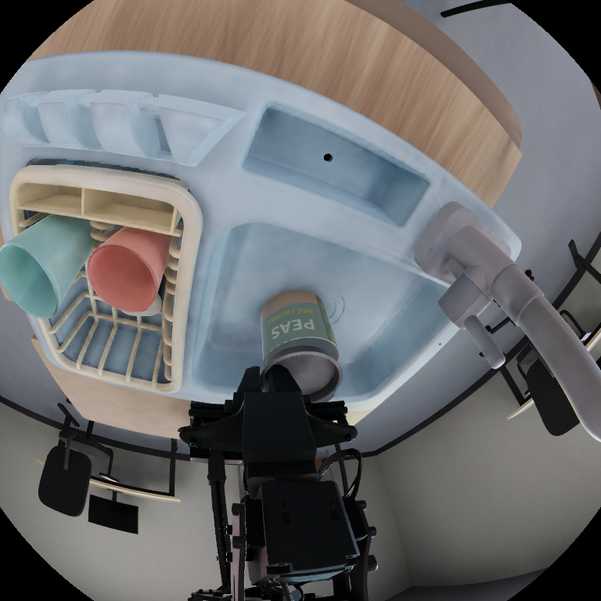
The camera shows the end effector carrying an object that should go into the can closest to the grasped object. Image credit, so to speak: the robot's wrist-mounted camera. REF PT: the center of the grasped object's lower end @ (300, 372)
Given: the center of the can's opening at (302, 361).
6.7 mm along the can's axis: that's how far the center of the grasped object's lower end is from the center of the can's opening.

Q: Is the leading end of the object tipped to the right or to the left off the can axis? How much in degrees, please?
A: 0 degrees
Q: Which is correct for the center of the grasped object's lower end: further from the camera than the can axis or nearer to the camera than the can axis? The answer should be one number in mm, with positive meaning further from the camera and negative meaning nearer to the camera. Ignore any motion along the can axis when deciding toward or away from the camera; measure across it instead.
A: 5.4
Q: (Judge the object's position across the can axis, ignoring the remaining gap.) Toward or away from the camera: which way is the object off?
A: Away from the camera
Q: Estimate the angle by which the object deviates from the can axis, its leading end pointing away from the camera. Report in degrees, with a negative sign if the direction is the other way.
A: 11
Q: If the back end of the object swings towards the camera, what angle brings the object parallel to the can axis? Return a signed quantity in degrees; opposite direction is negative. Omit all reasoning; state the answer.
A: -11
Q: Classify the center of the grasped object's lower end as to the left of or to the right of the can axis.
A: Left
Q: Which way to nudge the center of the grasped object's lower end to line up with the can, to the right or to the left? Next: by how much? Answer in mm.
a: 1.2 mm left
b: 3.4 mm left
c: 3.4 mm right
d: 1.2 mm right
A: c
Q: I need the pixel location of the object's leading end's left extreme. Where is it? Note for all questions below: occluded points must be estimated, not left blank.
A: (264, 378)
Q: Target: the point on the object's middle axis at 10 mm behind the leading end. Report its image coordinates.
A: (301, 382)
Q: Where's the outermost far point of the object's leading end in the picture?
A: (304, 394)
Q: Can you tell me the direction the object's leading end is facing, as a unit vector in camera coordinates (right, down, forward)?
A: [-0.13, -0.51, 0.85]
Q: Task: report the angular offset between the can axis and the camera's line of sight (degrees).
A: 56 degrees
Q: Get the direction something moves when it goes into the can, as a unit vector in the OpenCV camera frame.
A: [-0.15, -0.65, 0.74]
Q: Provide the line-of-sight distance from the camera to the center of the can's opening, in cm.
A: 20.6 cm
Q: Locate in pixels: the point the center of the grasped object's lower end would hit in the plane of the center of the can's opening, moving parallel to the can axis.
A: (298, 366)
